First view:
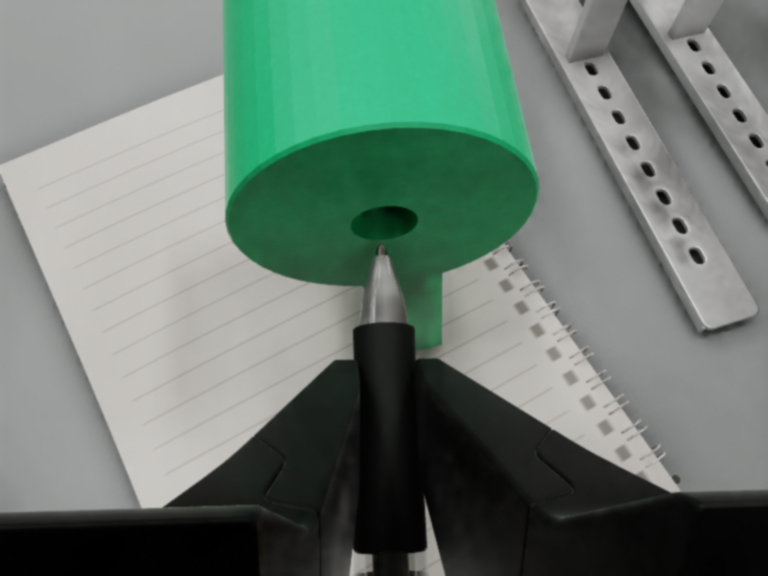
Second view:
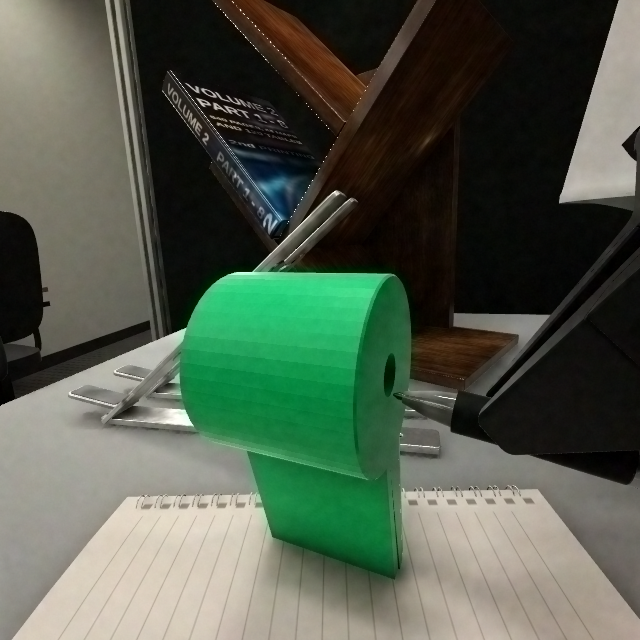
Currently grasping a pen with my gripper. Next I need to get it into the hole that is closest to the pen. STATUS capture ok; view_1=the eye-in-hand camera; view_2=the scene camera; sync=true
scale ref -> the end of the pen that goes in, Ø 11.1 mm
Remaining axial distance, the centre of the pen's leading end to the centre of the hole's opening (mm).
1 mm

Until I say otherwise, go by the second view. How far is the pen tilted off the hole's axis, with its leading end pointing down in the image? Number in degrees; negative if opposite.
-7

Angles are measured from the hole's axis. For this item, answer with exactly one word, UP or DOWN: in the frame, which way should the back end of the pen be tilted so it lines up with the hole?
UP

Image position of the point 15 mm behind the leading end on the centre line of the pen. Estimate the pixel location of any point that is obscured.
(448, 409)

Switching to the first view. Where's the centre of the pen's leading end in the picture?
(381, 243)

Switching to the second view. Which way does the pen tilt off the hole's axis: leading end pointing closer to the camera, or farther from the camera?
Farther

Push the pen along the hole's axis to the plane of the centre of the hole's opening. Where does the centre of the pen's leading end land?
(389, 393)

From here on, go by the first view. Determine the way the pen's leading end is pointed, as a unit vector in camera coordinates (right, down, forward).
[-0.03, -0.95, 0.31]

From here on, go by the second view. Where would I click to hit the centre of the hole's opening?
(389, 375)

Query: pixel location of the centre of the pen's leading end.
(393, 394)

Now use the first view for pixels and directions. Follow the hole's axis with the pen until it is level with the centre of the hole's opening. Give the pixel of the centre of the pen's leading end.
(380, 238)

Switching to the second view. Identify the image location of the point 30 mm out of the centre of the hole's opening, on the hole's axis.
(510, 389)

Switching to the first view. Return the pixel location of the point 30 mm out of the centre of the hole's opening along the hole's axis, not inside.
(404, 386)

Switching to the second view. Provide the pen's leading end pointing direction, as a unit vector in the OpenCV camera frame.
[-0.87, -0.17, 0.46]

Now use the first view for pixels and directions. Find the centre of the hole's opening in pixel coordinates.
(384, 223)

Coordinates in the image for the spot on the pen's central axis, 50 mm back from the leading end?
(389, 528)

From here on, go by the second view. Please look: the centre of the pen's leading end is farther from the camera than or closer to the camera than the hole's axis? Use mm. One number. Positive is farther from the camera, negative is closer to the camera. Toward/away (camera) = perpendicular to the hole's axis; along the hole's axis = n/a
2

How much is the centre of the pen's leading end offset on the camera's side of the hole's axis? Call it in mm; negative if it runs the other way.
-2

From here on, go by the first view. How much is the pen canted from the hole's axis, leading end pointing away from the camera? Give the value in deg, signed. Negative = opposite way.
-5

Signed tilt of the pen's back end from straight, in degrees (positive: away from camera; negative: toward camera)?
+5°

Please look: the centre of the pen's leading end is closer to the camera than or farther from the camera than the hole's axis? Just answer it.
Farther

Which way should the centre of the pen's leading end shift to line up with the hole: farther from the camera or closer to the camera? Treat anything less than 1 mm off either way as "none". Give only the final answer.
Closer
